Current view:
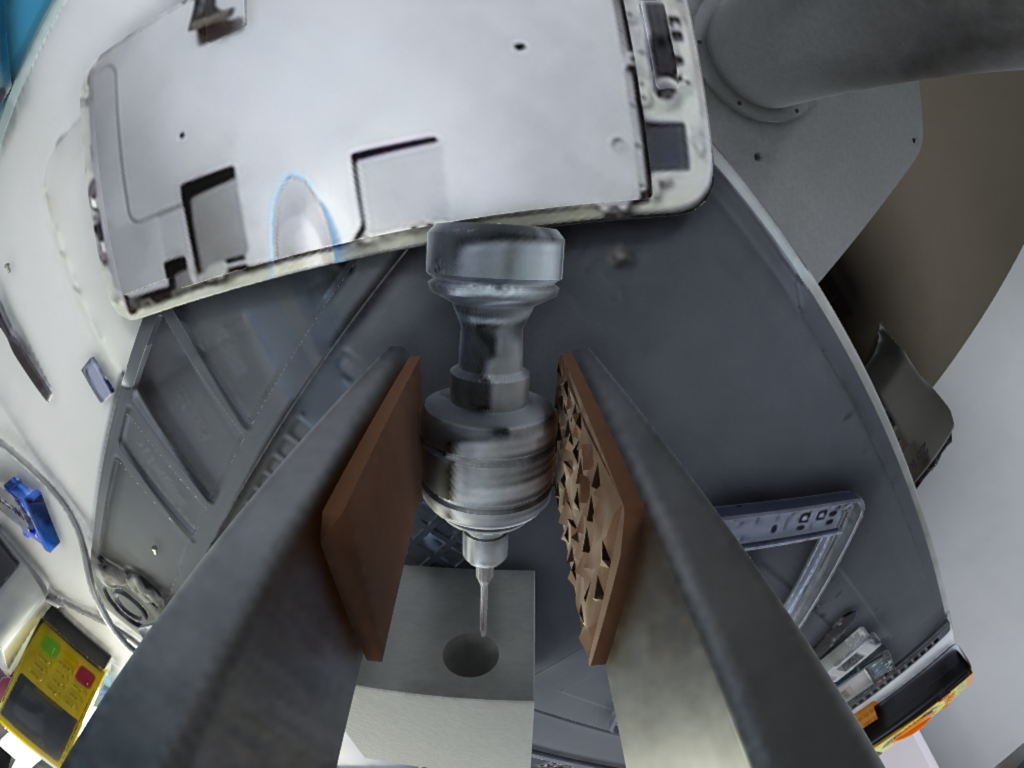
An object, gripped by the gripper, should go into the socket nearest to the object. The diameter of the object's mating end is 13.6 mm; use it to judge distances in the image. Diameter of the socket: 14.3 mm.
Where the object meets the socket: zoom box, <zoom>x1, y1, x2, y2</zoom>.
<zoom>350, 508, 610, 768</zoom>
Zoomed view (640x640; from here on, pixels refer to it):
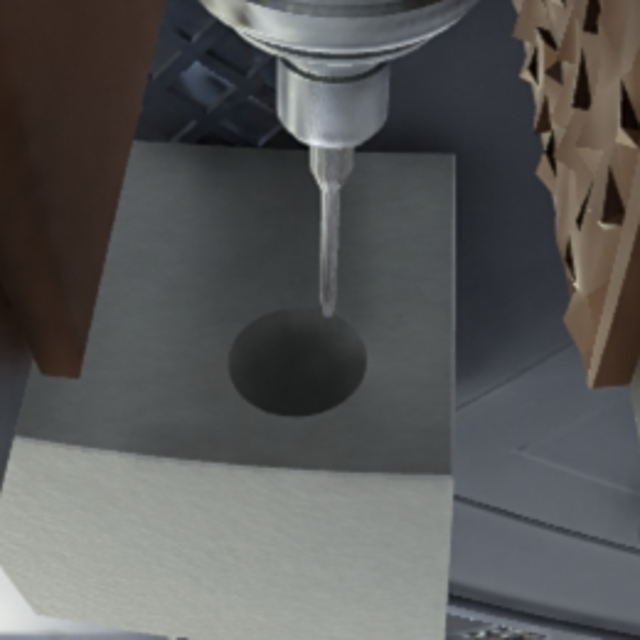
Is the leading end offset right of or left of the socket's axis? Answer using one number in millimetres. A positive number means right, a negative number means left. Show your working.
Leading end at (327, 315), socket at (297, 360)
Gap along the axis ≈ 6.3 mm
Pushed straight in, it lands at (331, 348)
Its miss has a component of 34.9 px right
Scale that way ≈ 9.69 px/mm
Offset = 34.9 / 9.69 = 3.6 mm
Answer: 3.6
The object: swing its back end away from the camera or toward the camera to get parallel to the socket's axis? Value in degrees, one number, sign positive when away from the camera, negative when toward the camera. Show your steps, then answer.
If it were straight, the object would be seen about 36° from end-on
It's seen about 40° from end-on
Its back end leans 40 - 36 = 4° away from the camera, so its leading end points toward the camera
Answer: -4
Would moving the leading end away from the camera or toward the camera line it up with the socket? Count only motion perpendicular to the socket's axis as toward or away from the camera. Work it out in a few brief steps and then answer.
Leading end at (327, 315), socket at (297, 360)
Gap along the axis ≈ 6.3 mm
Pushed straight in, it lands at (331, 348)
Its miss has a component of 8.7 px away from the camera
Scale that way ≈ 7.64 px/mm
Offset = 8.7 / 7.64 = 1.1 mm
Answer: toward
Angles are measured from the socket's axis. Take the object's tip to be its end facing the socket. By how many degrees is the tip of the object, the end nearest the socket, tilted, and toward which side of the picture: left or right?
4° to the left
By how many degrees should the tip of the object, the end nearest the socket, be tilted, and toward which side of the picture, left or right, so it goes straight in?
4° to the right
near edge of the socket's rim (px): (303, 417)
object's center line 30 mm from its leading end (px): (333, 88)
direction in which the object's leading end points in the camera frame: [-0.05, 0.95, 0.30]
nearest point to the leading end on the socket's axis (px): (292, 327)
